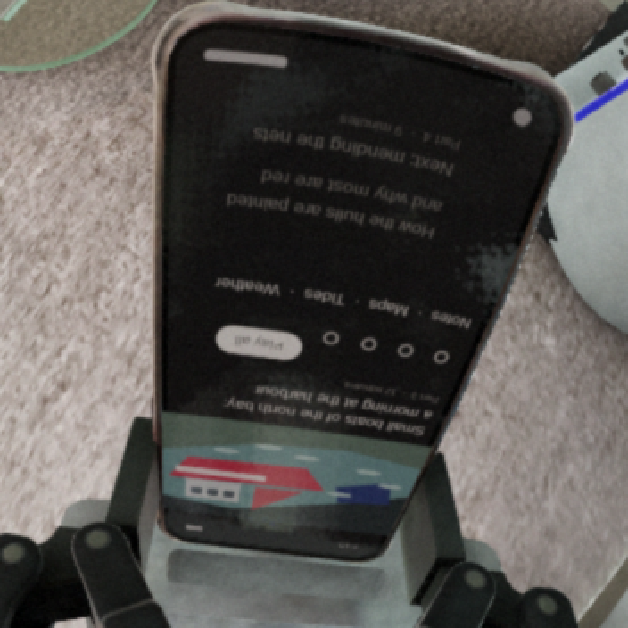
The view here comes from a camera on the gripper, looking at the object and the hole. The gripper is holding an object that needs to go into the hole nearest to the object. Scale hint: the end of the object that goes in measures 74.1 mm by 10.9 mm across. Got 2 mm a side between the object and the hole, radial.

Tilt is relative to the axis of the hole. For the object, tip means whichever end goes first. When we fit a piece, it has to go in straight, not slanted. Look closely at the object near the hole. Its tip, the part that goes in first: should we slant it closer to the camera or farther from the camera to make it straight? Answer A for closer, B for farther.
A

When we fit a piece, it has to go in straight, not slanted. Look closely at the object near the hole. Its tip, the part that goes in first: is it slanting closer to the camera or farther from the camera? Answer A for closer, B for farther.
B

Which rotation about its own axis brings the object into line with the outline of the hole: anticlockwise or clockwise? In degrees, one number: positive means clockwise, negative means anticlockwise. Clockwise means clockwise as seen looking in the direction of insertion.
-3

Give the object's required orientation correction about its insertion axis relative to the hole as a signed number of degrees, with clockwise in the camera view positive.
-3°

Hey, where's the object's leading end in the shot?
(270, 543)

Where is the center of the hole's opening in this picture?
(282, 575)

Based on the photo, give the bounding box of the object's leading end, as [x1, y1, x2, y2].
[172, 519, 363, 566]

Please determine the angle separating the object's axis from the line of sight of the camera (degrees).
35

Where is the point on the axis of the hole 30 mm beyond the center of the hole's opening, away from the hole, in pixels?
(299, 512)

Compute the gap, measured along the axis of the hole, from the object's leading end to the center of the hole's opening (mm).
14

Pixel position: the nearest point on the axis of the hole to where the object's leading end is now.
(289, 548)

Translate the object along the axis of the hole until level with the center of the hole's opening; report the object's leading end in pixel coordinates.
(263, 571)

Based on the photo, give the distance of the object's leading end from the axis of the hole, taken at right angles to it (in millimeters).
6
